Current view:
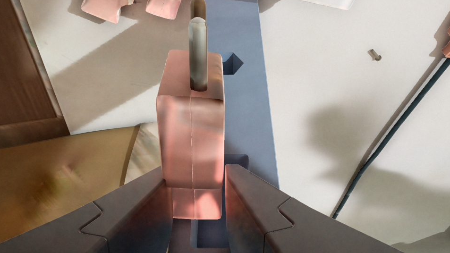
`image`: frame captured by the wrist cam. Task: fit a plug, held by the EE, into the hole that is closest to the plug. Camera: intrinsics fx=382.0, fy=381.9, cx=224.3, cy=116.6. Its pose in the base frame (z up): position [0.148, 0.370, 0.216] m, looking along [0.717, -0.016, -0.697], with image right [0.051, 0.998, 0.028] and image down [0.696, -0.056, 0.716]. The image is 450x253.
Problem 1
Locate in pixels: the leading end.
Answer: (196, 197)

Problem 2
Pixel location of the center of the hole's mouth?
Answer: (222, 196)

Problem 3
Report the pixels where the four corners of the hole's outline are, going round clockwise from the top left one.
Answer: (195, 154), (248, 153), (254, 247), (189, 248)

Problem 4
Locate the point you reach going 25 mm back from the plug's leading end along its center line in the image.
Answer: (196, 131)

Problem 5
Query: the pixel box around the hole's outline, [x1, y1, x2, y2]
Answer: [189, 153, 254, 248]

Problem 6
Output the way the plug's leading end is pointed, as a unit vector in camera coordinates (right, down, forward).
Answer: [-0.03, 0.86, 0.51]

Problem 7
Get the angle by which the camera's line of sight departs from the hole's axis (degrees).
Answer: 32.5°

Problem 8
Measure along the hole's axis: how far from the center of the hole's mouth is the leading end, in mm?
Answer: 3.5 mm

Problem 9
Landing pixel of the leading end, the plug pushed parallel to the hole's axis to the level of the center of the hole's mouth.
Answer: (197, 203)

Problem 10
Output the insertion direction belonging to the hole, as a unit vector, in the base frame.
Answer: [1.00, -0.03, 0.00]

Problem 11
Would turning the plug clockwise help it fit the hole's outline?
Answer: Yes.

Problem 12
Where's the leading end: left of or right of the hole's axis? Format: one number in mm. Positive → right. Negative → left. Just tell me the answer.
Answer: -8.1

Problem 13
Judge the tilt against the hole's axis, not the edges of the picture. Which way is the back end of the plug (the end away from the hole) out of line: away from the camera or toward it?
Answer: Away from the camera

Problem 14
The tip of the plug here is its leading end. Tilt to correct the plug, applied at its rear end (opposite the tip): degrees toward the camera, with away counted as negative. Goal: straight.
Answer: 14.6°

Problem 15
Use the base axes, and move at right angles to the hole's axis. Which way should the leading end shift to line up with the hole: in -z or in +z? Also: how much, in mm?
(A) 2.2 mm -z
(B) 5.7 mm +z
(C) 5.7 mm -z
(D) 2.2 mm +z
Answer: A

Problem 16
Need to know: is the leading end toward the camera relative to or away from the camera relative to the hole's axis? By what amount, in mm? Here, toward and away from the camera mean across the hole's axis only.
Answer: Toward, 1.6 mm

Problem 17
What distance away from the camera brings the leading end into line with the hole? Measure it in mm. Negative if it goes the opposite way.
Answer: 1.6

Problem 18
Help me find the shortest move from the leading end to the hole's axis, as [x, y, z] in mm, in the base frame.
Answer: [0.3, 7.9, -2.2]
